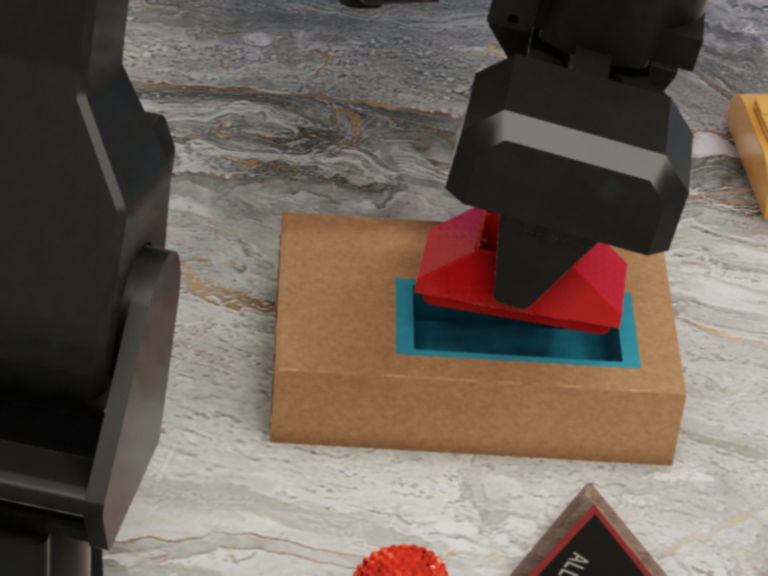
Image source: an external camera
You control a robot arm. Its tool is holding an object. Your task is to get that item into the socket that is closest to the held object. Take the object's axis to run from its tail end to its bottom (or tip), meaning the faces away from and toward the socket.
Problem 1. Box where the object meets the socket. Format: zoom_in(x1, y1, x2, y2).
zoom_in(280, 110, 640, 470)
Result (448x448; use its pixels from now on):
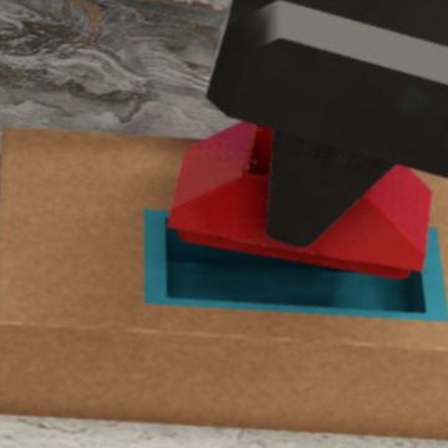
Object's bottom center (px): (297, 234)
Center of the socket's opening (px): (293, 264)
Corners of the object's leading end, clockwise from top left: (189, 187), (415, 227), (409, 282), (176, 241)
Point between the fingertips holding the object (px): (297, 206)
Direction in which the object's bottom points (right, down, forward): [-0.12, 0.84, 0.53]

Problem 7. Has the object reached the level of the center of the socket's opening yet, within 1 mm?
No
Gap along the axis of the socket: 10 mm
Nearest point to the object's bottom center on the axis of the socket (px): (298, 234)
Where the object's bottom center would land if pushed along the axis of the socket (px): (292, 264)

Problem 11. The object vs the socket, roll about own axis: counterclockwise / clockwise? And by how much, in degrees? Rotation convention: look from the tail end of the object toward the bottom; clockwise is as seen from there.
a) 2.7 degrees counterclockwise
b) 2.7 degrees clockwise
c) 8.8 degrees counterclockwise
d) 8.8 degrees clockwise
d

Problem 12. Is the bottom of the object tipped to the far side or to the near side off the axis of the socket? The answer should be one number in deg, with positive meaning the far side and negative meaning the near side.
-5.5

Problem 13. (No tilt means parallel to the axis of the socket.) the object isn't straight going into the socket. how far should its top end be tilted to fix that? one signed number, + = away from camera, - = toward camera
-5.5°
